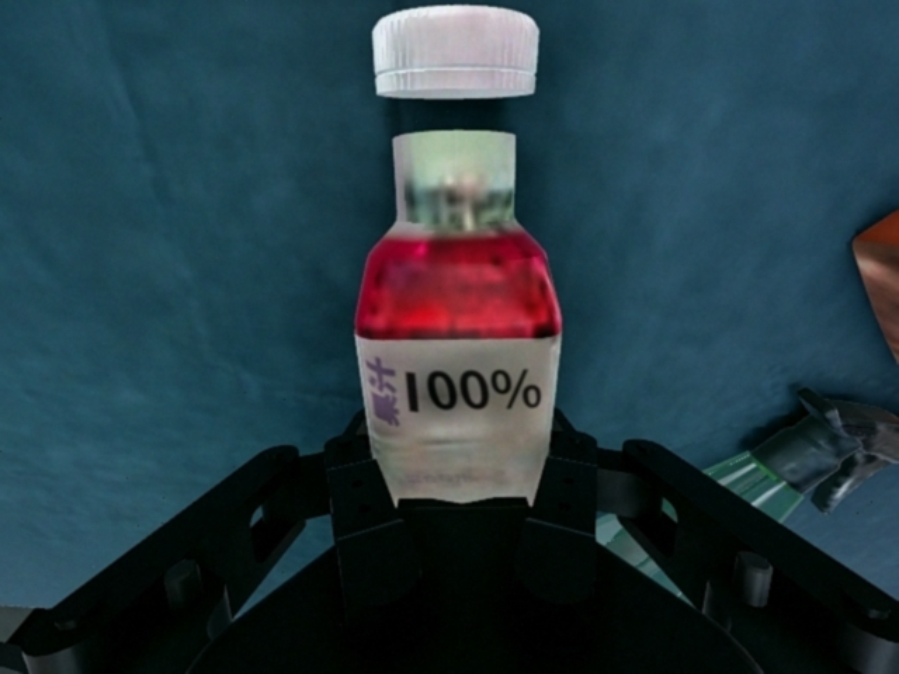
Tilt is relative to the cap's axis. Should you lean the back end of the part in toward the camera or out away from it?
away
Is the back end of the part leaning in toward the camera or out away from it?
toward
